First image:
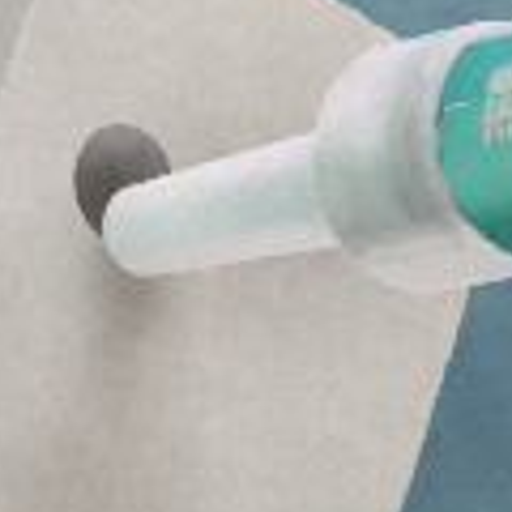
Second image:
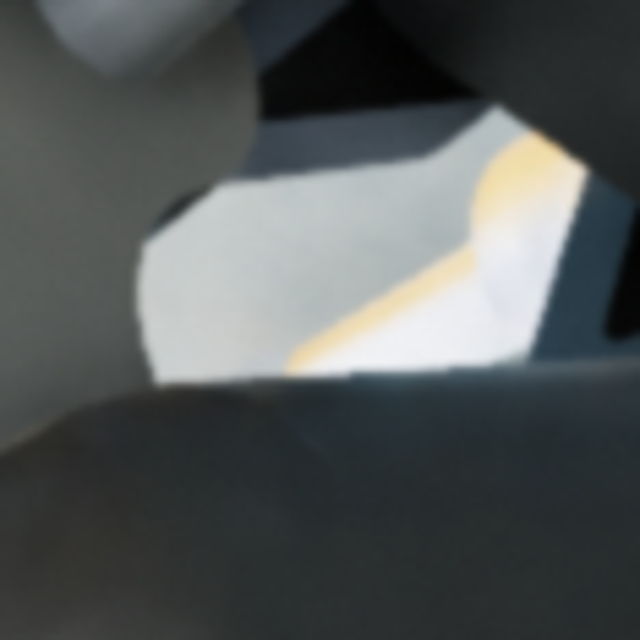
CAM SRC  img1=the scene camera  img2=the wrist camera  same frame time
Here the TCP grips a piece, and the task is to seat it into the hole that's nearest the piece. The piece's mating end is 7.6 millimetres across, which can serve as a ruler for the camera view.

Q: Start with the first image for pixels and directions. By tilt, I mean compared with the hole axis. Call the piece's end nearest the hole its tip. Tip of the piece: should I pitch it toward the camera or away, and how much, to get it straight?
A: Toward, 2°

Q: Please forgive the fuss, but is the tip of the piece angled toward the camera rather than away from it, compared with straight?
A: No

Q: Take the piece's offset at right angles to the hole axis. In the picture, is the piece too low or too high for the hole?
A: It's too low in the picture.
